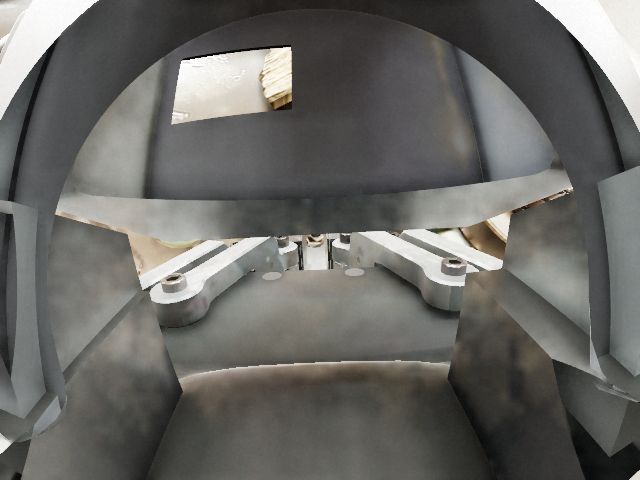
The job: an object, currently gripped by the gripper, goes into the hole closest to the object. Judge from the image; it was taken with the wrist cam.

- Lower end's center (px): [314, 234]
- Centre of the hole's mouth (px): [317, 252]
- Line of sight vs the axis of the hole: 23°
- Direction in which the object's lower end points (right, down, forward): [-0.09, 0.13, 0.99]
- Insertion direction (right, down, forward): [-0.12, 0.40, 0.91]
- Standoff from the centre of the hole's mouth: 20.6 mm
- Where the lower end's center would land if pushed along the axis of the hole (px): [310, 249]
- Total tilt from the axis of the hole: 16°
